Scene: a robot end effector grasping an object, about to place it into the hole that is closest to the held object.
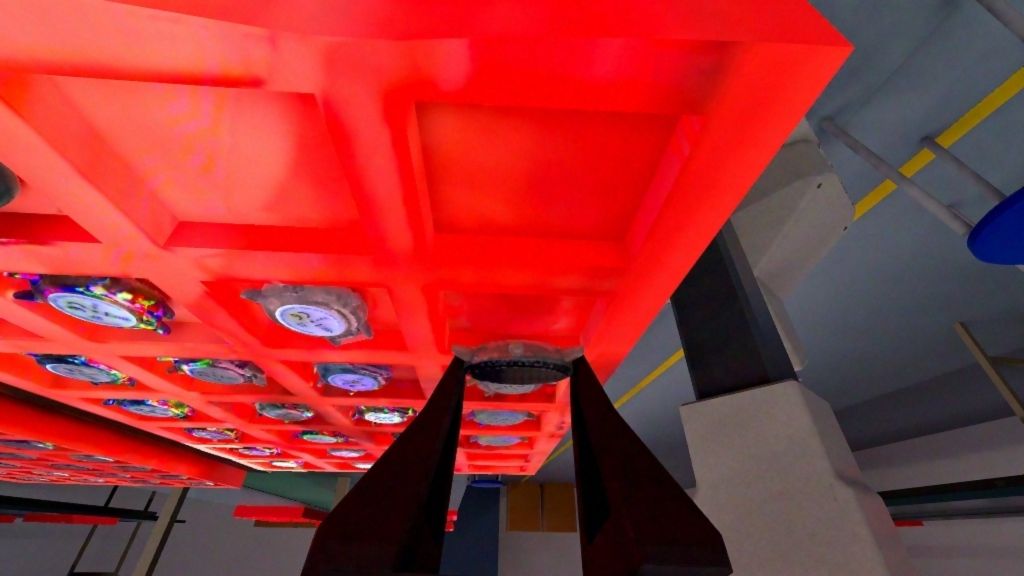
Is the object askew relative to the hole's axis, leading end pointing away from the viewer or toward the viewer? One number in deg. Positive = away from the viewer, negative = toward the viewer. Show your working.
If it were straight, the object would be seen about 65° from end-on
It's seen about 75° from end-on
Its rear end leans 75 - 65 = 10° away from the viewer, so its leading end points toward the viewer
Final answer: -10
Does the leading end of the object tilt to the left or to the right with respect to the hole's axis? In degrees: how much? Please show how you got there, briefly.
Leading end at (518, 349)
10 mm back along its center line: (518, 374)
If it were straight, that would be at (518, 372)
The difference has a component of 0.2 px to the left
At about 2.54 px/mm, that's 0.2 / 2.54 = 0.1 mm
Its rear end leans asin(0.1 / 10) = 1° that way, so its leading end points to the right
Final answer: right, 1 deg
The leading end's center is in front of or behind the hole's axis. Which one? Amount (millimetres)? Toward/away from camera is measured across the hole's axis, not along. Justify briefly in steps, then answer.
Leading end at (518, 349), hole at (519, 328)
Gap along the axis ≈ 13.0 mm
Pushed straight in, it lands at (518, 321)
Its miss has a component of 6.9 px toward the viewer
Scale that way ≈ 1.11 px/mm
Offset = 6.9 / 1.11 = 6.2 mm
Final answer: in front, 6.2 mm
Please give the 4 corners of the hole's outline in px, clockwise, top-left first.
(433, 289), (614, 297), (583, 356), (446, 351)
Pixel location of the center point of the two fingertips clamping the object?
(518, 361)
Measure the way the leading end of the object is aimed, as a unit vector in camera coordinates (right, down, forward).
[0.02, -0.92, 0.40]
